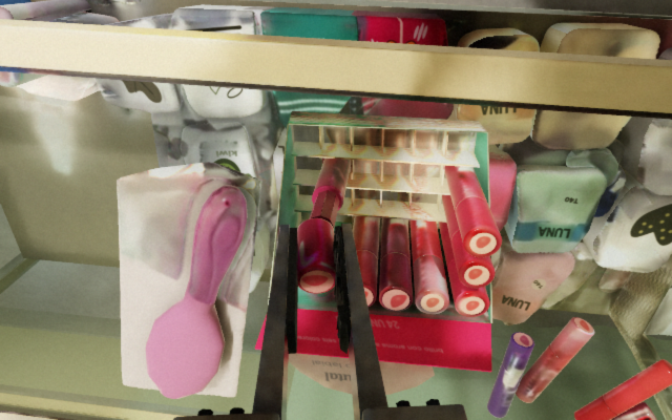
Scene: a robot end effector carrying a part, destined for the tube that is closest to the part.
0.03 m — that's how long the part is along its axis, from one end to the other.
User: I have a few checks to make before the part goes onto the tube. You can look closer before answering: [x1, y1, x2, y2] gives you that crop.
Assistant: [230, 160, 360, 290]
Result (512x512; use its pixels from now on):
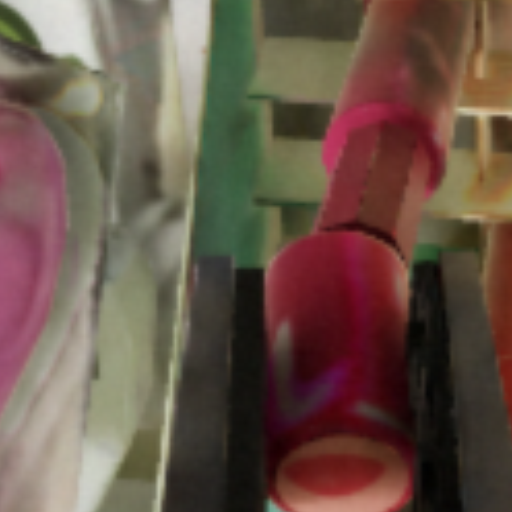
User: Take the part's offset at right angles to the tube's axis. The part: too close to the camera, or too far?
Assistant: Too close
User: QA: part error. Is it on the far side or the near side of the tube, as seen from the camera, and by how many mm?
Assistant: Near side, 1.6 mm
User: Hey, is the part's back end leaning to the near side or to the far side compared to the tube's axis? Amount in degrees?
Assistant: 8 degrees to the far side
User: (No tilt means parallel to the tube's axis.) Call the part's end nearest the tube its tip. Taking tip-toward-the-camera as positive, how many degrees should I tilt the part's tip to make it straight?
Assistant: -8 degrees
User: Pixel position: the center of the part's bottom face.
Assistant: [336, 282]
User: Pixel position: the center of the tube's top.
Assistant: [355, 265]
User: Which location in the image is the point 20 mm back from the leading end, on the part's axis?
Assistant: [340, 408]
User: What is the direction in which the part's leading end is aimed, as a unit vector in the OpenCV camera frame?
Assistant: [-0.06, -0.64, 0.76]
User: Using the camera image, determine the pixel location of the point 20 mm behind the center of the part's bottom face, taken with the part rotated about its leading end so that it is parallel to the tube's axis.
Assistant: [308, 383]
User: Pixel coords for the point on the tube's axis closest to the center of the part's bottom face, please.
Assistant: [346, 296]
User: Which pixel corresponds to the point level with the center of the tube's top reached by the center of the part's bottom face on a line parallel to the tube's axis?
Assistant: [345, 251]
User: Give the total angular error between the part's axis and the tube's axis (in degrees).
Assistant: 14
